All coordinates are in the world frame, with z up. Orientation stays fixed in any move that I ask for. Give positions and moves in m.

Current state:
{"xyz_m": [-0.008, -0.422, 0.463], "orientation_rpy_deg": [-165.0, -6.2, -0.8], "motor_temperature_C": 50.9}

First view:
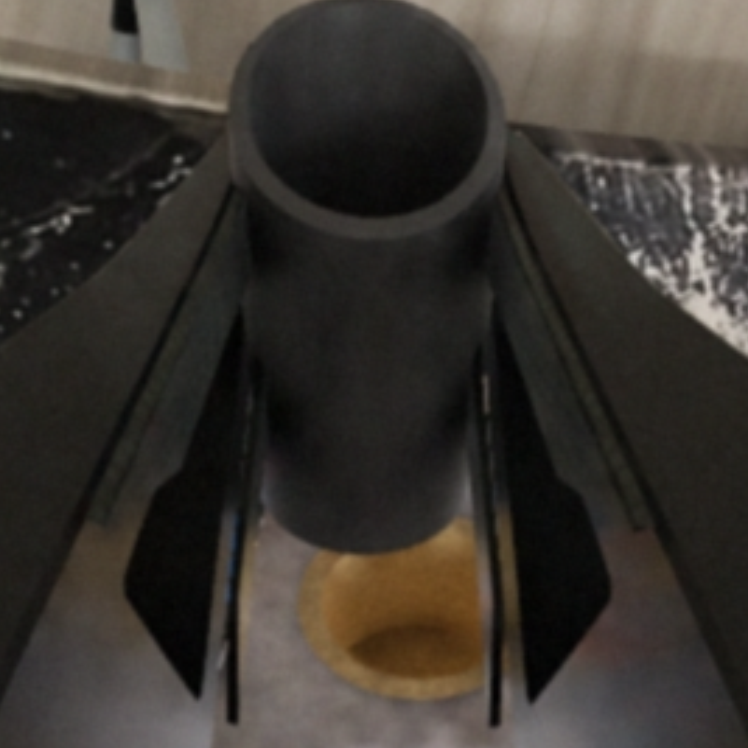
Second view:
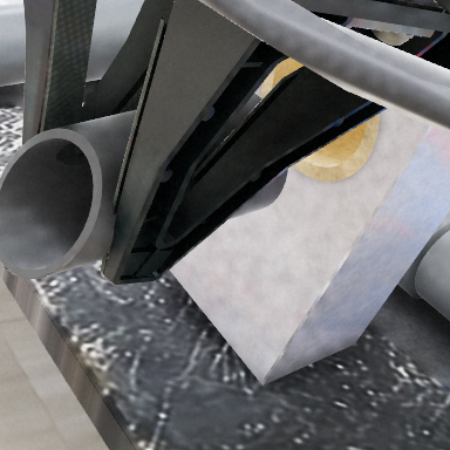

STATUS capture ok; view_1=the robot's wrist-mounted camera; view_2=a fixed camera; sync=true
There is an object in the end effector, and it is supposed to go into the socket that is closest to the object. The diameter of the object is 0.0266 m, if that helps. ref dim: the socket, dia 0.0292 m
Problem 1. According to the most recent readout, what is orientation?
[-165.0, -6.2, -0.8]
